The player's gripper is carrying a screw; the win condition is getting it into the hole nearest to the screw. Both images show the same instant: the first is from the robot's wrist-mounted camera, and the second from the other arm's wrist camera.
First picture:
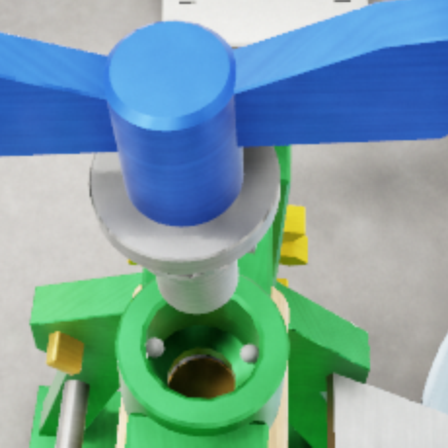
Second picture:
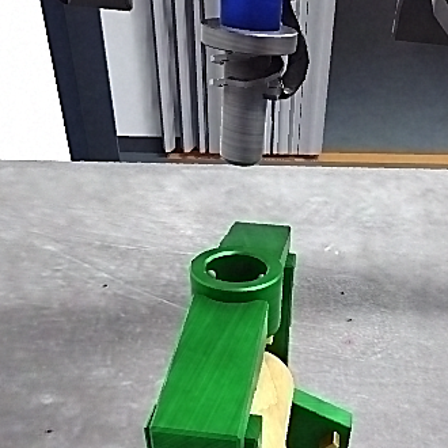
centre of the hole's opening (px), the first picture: (202, 341)
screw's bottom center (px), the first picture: (198, 280)
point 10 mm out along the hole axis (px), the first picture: (202, 316)
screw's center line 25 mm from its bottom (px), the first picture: (186, 195)
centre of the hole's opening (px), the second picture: (236, 266)
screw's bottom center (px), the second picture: (240, 161)
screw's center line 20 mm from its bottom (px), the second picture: (246, 76)
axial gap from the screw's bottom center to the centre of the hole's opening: 29 mm
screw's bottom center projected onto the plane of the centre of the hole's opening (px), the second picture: (240, 261)
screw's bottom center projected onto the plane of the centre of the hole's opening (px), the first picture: (196, 360)
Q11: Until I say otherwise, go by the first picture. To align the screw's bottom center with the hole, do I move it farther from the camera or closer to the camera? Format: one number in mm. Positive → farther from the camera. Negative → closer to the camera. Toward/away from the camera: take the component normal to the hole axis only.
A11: 3
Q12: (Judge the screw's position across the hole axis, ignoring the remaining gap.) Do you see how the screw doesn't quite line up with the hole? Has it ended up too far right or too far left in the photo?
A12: It's ended up too far left.
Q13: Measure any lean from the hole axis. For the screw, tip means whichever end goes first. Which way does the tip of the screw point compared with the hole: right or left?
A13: Right
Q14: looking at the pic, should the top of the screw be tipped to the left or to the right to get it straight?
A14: right
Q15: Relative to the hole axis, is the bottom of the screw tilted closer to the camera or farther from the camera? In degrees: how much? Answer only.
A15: 2° farther
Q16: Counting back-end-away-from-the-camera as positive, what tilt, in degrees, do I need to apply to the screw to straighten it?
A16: 2 degrees
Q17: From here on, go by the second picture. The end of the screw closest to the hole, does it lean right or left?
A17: It leans left.
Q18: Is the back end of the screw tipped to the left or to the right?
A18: right
